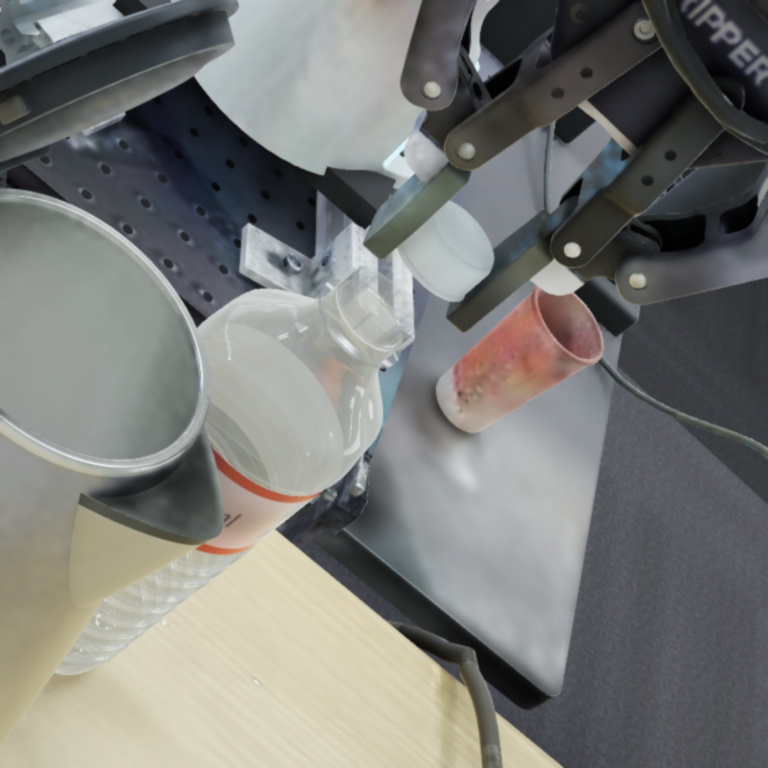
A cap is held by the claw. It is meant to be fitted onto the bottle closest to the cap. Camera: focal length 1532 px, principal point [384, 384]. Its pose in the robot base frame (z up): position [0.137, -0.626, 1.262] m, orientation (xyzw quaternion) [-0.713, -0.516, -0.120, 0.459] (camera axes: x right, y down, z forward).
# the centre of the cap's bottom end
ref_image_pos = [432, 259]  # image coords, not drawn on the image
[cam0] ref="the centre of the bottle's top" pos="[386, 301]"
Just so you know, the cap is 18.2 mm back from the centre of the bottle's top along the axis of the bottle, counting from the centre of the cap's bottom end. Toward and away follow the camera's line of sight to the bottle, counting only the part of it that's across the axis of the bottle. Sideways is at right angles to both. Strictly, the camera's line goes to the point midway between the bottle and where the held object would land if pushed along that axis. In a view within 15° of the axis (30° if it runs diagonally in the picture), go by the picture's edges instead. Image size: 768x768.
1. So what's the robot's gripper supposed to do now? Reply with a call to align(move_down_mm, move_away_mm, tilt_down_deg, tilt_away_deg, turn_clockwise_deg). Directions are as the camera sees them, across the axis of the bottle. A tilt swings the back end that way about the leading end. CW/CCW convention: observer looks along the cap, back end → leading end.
align(0.2, -3.7, -1, 0, 0)

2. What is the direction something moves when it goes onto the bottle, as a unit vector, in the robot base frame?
[0.00, 0.00, -1.00]

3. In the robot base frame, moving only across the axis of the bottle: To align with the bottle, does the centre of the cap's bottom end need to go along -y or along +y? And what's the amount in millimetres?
-y, 3 mm

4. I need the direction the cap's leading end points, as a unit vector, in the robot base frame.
[-0.01, 0.00, -1.00]

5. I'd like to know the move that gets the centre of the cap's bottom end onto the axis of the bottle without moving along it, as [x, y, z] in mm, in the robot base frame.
[1.7, -3.3, 0.0]

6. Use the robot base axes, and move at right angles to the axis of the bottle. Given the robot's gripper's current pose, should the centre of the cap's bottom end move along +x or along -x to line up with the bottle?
+x
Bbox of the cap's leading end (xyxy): [394, 217, 470, 302]
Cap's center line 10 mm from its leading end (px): [456, 239]
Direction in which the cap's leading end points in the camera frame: [-0.65, 0.52, 0.55]
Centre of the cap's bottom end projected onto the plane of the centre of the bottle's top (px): [390, 296]
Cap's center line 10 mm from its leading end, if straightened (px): [456, 239]
